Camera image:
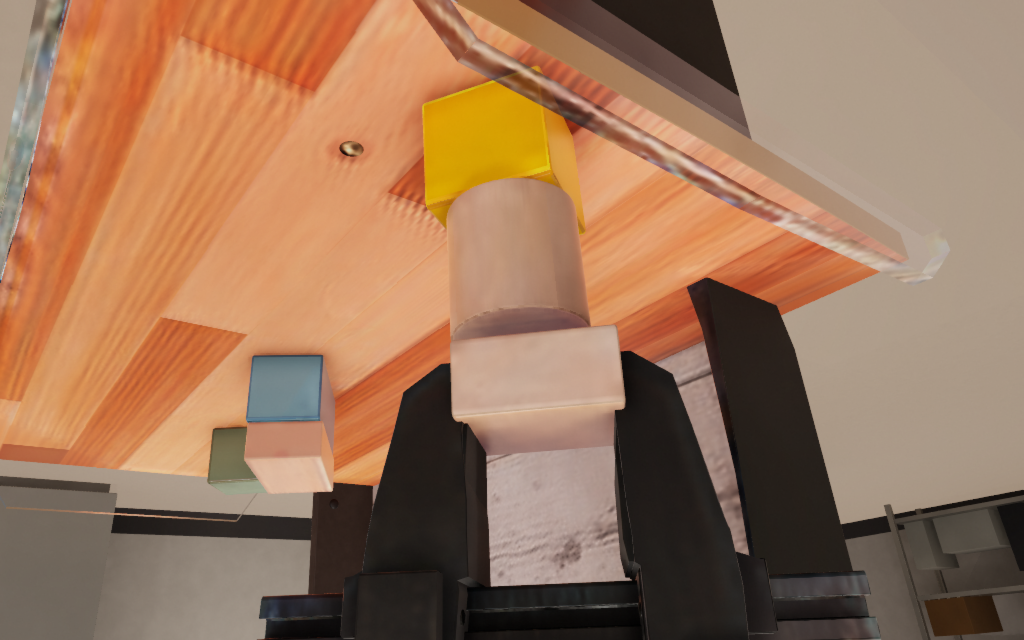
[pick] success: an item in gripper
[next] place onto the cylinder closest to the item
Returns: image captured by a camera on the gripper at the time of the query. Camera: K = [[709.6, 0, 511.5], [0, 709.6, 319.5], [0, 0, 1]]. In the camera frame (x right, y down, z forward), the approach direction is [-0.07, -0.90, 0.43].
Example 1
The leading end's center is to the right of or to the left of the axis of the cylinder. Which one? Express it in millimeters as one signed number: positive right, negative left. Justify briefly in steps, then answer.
Leading end at [539, 359], cylinder at [521, 338]
Gap along the axis ≈ 7.3 mm
Pushed straight on, it lands at [536, 326]
Its miss has a component of 16.6 px right
Scale that way ≈ 4.94 px/mm
Offset = 16.6 / 4.94 = 3.4 mm
Final answer: 3.4
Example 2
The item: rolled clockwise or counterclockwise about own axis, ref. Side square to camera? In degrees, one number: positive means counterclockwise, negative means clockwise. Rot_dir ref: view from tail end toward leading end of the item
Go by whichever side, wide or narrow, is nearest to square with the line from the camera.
4
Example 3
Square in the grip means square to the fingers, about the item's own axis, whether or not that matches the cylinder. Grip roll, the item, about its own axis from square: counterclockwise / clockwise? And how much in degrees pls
1° counterclockwise
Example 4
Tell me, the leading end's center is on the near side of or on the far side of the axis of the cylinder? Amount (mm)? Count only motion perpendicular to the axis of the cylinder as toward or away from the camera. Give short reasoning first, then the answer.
Leading end at [539, 359], cylinder at [521, 338]
Gap along the axis ≈ 7.3 mm
Pushed straight on, it lands at [536, 326]
Its miss has a component of 10.8 px to the near side
Scale that way ≈ 2.03 px/mm
Offset = 10.8 / 2.03 = 5.3 mm
Final answer: 5.3 mm to the near side
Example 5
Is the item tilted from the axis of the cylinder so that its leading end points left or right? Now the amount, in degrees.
1° right
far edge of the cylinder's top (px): [524, 364]
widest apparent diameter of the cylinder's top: 141 px
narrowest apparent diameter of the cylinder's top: 57 px
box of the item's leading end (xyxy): [448, 321, 617, 390]
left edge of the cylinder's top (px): [450, 344]
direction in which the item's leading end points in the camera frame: [-0.05, -0.91, 0.42]
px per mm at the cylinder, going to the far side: 2.0
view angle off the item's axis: 68°
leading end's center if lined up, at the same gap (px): [523, 371]
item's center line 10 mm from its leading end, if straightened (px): [544, 408]
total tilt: 1°
